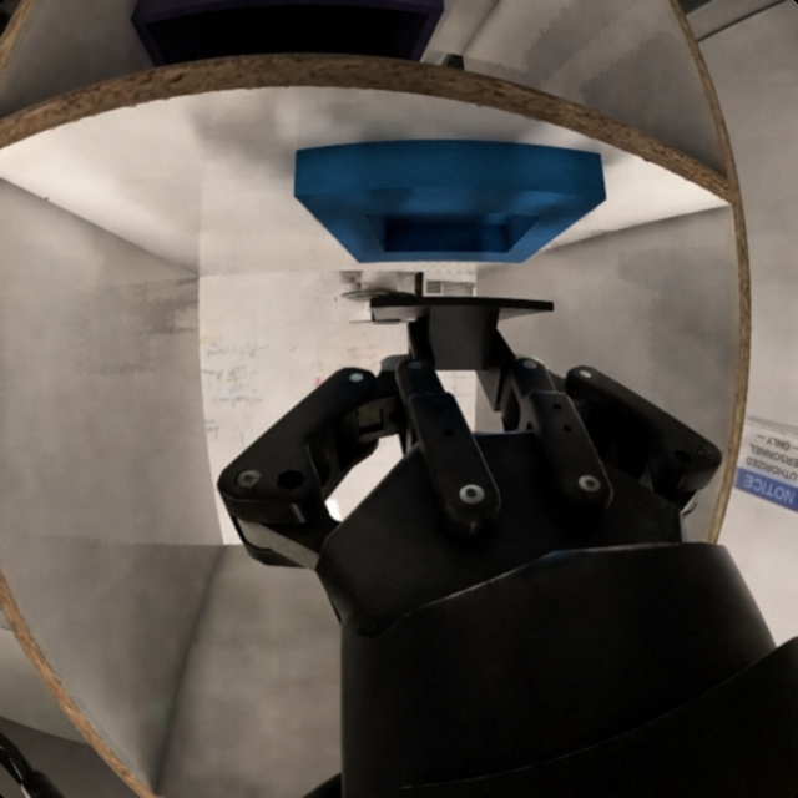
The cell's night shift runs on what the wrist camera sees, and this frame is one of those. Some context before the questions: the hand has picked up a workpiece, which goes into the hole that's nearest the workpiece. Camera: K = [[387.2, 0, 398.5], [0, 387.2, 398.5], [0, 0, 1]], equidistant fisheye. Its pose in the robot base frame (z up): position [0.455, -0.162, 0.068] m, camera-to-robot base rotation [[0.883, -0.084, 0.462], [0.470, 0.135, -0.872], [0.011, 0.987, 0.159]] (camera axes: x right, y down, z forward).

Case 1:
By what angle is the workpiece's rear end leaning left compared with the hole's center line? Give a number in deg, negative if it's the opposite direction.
0

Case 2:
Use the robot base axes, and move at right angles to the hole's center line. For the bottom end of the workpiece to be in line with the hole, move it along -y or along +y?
-y

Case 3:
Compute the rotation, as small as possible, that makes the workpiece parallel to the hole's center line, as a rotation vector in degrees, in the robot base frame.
[1, 1, 0]

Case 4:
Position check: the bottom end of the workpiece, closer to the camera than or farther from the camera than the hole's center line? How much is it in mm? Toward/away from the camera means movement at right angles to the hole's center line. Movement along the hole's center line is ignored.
Unclear from this view: somewhere between 12.0 mm closer and 2.0 mm closer. A closer look or another angle would help.

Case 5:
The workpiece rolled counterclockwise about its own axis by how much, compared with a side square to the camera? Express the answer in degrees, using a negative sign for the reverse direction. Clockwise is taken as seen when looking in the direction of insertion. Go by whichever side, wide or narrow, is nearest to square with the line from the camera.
-10

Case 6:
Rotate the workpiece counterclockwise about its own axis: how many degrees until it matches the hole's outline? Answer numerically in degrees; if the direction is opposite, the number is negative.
6

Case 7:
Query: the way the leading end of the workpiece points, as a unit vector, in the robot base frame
[0.01, -0.01, -1.00]

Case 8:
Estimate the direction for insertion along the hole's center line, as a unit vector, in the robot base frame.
[0.00, 0.00, -1.00]
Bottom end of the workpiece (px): (450, 304)
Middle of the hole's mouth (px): (449, 235)
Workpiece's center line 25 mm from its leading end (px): (450, 362)
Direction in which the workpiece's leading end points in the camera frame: [-0.01, -0.99, -0.14]
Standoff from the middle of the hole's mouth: 33.2 mm
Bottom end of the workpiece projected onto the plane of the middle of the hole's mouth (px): (448, 230)
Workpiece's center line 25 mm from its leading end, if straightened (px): (450, 362)
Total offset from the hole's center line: 9.3 mm
